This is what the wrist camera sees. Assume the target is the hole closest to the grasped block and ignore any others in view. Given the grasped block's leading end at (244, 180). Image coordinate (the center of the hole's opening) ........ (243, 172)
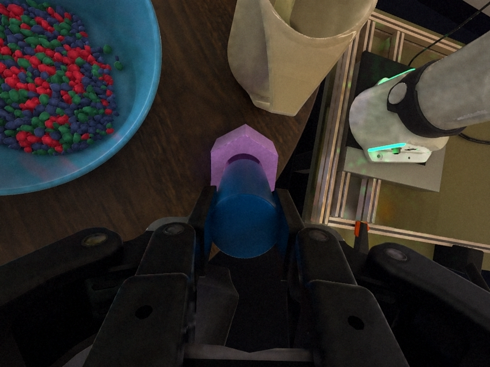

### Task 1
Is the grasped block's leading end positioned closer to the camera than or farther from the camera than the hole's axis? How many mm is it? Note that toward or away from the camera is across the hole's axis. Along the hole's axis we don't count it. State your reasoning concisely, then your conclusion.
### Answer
Leading end at (244, 180), hole at (243, 172)
Gap along the axis ≈ 23.4 mm
Pushed straight in, it lands at (244, 167)
Its miss has a component of 4.8 px closer to the camera
Scale that way ≈ 1.24 px/mm
Offset = 4.8 / 1.24 = 3.9 mm
=> Closer, 3.9 mm
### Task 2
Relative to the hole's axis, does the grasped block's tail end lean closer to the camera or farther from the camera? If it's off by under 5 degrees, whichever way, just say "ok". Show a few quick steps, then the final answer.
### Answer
If it were straight, the grasped block would be seen about 25° from end-on
It's seen about 18° from end-on
Its tail end leans 25 - 18 = 7° closer to the camera, so its leading end points farther from the camera
=> Closer
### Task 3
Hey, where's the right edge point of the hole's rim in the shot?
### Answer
(263, 172)
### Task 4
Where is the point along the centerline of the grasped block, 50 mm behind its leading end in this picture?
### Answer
(244, 216)
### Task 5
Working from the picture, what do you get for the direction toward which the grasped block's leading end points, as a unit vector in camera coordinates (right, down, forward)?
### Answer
[-0.01, -0.33, 0.94]
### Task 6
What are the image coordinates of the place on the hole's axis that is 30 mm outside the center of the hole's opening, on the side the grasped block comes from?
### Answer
(242, 190)
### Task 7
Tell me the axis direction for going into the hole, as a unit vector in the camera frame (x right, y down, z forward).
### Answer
[0.00, -0.43, 0.90]
